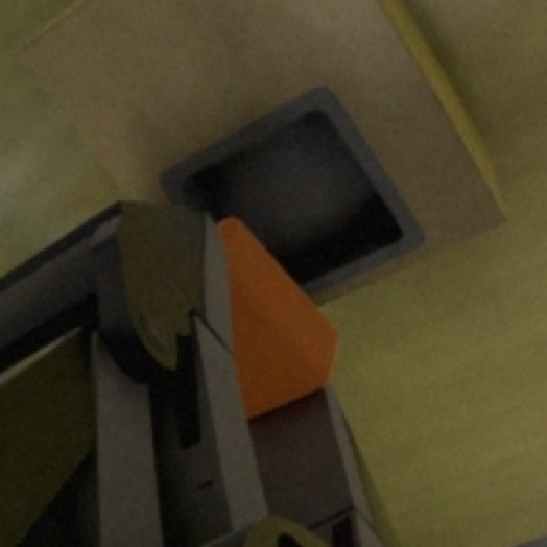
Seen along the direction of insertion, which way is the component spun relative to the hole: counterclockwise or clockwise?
It's spun counterclockwise.
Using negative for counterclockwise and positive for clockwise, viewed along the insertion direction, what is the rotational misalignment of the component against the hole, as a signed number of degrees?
-7°
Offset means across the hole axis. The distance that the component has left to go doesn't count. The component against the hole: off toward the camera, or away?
away
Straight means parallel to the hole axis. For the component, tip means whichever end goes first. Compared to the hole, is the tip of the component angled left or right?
Right.
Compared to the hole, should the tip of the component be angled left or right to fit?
Left.
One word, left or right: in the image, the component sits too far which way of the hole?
left
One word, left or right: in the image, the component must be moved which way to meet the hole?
right
